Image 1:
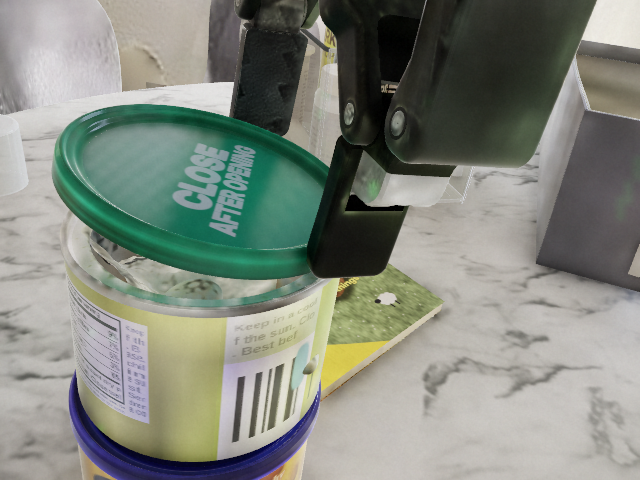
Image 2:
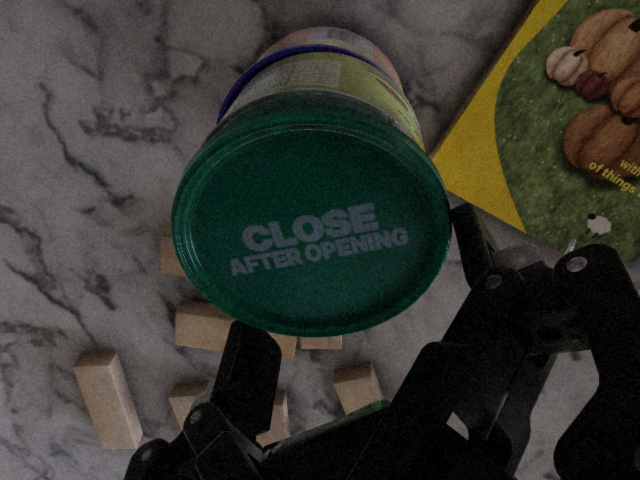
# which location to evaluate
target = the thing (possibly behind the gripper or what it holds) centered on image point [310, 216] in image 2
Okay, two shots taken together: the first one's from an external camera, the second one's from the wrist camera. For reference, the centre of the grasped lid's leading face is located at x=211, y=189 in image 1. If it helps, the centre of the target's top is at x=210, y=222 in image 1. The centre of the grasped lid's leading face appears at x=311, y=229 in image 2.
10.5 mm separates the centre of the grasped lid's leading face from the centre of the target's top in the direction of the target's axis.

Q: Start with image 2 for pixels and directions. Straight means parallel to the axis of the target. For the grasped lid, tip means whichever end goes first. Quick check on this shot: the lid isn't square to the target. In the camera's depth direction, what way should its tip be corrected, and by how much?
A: Away from the camera, 10.4°

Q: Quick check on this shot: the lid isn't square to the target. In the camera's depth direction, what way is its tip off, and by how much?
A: Toward the camera, 10.4°

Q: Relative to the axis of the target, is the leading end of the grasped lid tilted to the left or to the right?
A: Left

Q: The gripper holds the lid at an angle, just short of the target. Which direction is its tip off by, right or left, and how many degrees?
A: Left, 4.6 degrees

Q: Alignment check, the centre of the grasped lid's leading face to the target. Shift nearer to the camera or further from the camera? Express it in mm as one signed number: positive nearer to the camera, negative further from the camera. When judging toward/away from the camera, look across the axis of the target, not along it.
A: -0.6
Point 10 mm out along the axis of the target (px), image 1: x=211, y=193
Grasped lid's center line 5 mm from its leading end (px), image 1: x=215, y=175
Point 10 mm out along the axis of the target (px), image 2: x=307, y=229
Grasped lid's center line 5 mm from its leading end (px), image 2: x=311, y=239
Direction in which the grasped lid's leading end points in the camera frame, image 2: [0.01, -0.62, 0.78]
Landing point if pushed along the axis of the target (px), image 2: x=314, y=215
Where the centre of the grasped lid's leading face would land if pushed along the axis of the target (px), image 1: x=211, y=220

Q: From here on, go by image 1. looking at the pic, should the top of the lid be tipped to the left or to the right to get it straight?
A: left

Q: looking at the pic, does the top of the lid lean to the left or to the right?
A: right
